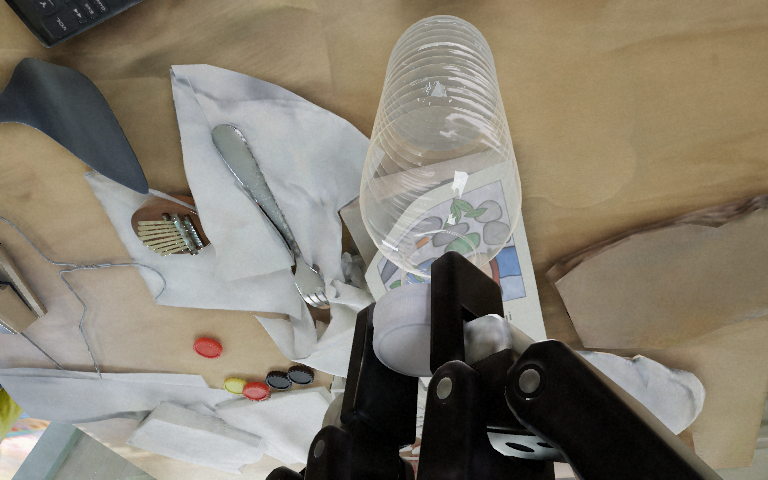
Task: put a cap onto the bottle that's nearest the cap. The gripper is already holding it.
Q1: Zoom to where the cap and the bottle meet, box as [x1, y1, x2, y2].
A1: [340, 190, 540, 390]
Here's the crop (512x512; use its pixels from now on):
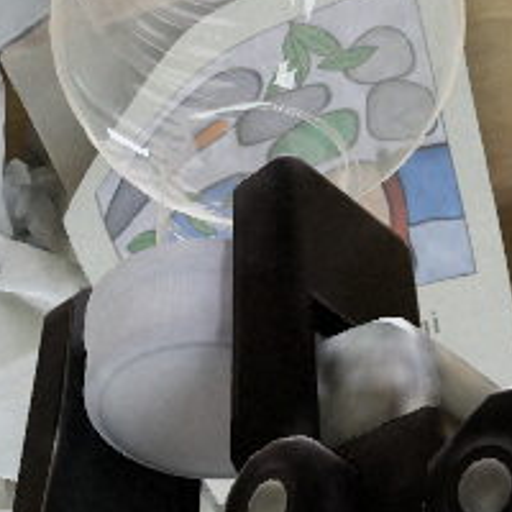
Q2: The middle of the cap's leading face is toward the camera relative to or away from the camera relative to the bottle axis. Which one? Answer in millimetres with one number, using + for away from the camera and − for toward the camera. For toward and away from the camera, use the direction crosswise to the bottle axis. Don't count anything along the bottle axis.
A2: -3
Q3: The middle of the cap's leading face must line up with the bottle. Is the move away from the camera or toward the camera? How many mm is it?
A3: away, 3 mm
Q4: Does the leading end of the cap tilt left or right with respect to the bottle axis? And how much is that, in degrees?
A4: left, 1°
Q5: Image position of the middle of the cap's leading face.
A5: [212, 323]
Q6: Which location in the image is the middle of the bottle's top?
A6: [252, 192]
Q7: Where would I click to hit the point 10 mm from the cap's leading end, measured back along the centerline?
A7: [210, 398]
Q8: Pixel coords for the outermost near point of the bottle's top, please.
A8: [256, 109]
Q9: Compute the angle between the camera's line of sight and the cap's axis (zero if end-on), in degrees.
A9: 51°
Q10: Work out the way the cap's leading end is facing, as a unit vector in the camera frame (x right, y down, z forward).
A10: [0.08, -0.66, 0.75]
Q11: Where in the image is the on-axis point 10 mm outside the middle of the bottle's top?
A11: [252, 248]
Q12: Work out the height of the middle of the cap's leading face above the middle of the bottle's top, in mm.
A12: 24 mm
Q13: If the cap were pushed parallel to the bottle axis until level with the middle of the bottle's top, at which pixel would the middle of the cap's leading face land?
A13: [218, 175]
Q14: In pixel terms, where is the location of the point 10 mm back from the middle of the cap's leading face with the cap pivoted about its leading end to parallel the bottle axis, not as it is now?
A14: [209, 397]
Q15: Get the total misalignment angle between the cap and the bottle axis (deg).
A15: 1°
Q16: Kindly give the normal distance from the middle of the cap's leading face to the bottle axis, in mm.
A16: 5 mm
